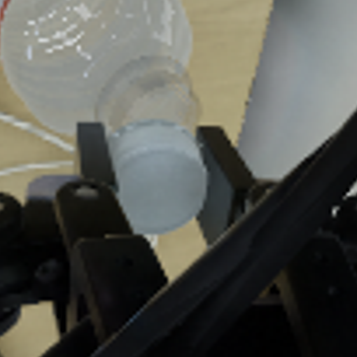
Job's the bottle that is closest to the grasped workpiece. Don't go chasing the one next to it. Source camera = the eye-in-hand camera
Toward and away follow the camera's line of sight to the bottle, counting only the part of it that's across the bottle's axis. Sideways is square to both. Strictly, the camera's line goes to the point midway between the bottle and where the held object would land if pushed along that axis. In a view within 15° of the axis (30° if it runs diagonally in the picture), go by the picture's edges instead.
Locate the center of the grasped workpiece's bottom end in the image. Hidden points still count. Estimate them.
(148, 168)

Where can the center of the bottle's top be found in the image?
(162, 124)

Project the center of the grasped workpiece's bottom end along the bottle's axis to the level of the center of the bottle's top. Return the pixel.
(127, 138)

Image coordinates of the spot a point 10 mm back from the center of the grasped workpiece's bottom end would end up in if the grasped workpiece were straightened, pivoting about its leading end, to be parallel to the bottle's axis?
(166, 192)

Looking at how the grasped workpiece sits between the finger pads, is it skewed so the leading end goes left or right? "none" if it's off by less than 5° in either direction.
none

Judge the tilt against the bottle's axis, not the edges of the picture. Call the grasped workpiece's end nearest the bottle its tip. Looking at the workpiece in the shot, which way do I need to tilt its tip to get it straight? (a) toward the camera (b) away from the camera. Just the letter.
a

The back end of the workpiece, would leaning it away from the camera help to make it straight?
Yes

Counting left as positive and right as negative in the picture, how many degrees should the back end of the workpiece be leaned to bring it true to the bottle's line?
-9.8°

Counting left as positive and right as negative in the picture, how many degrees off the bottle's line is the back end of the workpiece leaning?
9.8°
